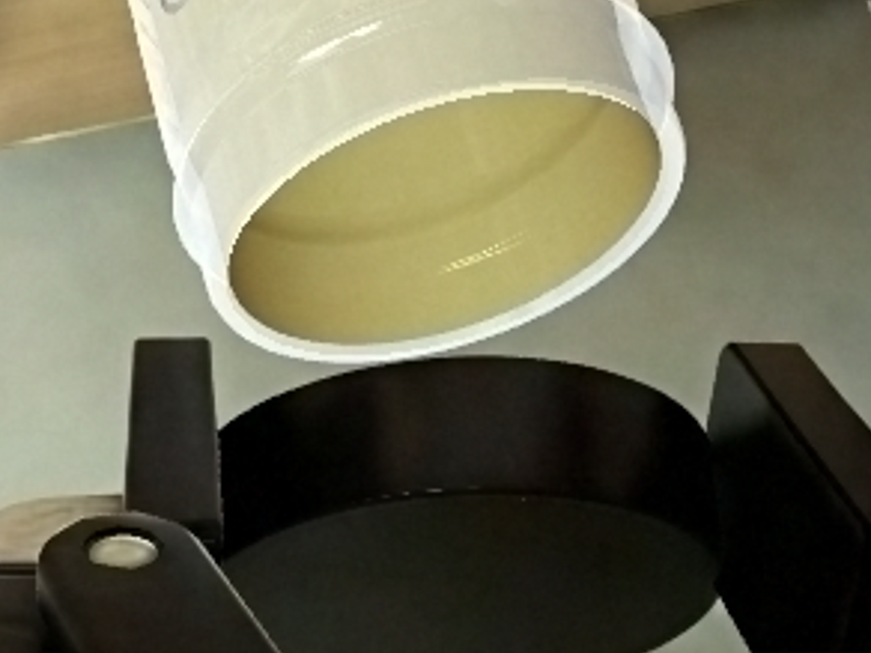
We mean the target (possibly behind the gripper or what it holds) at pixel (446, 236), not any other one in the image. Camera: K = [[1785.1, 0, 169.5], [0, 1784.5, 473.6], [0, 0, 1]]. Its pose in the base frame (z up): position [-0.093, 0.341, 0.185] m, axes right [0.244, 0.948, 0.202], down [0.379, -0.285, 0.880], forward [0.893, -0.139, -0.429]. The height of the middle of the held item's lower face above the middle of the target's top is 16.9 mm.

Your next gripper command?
Swing the held item's rear end 11° right and 4° away from the camera, pivoting on its leading end. Shift the held item 7 mm right and 17 mm towards the camera. Then guide it straight on.
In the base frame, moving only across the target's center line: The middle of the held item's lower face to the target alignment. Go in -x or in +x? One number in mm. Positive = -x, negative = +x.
17
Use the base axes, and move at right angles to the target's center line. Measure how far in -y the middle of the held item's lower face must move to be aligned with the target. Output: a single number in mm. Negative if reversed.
-7
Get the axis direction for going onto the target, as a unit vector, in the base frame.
[0.00, 0.00, -1.00]
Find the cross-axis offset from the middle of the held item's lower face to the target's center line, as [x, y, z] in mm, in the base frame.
[-16.8, 6.9, 0.0]
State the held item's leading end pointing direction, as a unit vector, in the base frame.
[0.07, 0.19, -0.98]
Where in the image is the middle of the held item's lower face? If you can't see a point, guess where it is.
(442, 486)
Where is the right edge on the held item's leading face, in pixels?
(711, 451)
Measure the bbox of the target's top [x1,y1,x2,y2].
[206, 76, 689, 364]
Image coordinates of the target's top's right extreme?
(691, 156)
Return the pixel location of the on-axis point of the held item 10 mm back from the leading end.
(450, 580)
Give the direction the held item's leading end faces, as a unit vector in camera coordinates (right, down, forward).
[0.00, -0.89, 0.45]
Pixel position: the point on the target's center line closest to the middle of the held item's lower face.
(498, 393)
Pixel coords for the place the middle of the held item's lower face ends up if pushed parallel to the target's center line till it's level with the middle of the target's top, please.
(398, 339)
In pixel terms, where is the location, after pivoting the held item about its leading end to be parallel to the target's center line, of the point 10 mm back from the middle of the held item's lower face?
(470, 579)
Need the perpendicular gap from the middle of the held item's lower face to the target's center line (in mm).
18 mm
